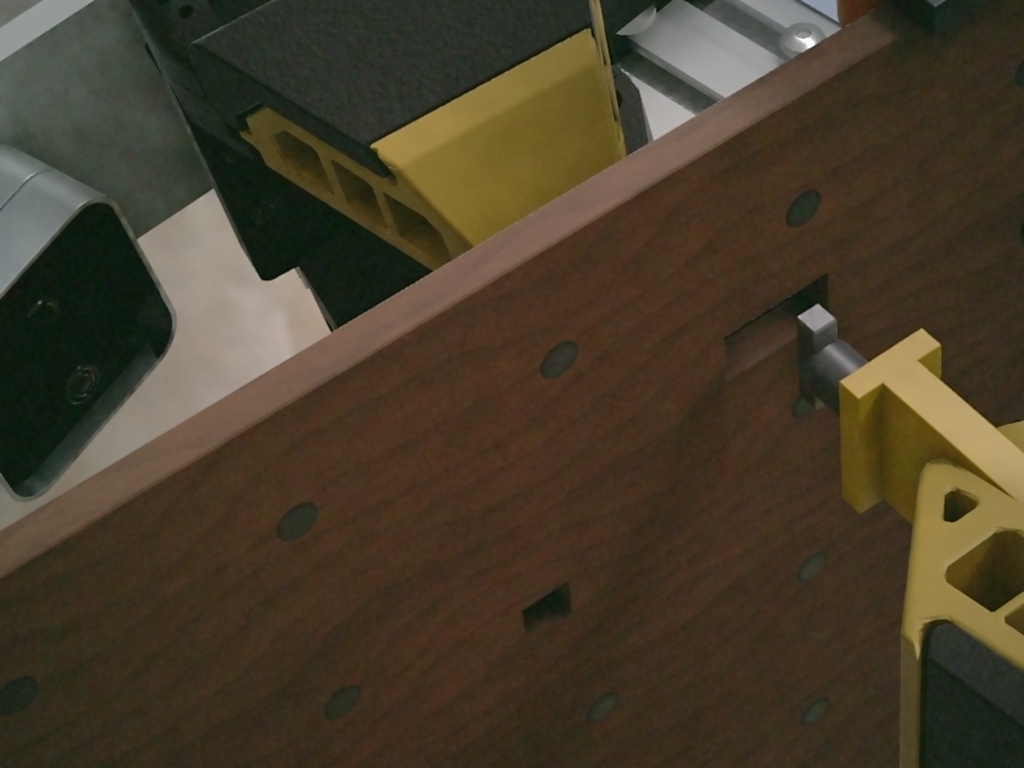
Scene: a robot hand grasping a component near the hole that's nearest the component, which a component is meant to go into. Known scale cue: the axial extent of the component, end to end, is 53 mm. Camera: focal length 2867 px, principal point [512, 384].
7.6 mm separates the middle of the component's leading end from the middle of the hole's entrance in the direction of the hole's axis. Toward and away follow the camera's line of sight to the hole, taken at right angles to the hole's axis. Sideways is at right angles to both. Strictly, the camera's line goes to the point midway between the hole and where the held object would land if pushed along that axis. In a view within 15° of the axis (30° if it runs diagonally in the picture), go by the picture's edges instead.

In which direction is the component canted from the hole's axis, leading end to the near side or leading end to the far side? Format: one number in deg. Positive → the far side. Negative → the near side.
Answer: +1

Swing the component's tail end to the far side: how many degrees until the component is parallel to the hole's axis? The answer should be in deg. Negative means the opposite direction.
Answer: +1

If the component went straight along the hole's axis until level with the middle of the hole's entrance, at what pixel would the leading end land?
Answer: [772, 316]

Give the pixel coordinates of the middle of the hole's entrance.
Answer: [776, 326]

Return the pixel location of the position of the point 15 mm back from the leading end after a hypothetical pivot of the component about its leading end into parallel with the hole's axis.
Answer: [881, 415]

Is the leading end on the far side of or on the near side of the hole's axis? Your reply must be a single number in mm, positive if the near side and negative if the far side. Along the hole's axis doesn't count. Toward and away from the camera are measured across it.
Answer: +2.7

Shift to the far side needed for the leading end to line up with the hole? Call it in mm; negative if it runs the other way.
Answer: +2.7

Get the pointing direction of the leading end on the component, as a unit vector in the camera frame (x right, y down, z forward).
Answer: [-0.58, -0.58, 0.57]

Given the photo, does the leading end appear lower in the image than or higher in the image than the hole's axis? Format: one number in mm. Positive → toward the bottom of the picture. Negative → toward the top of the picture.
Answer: -0.6

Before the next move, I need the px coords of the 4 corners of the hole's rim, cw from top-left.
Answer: [724, 337], [827, 273], [827, 315], [726, 380]

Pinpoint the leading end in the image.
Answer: [808, 348]

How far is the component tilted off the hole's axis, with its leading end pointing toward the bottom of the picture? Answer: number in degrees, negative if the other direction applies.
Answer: 0
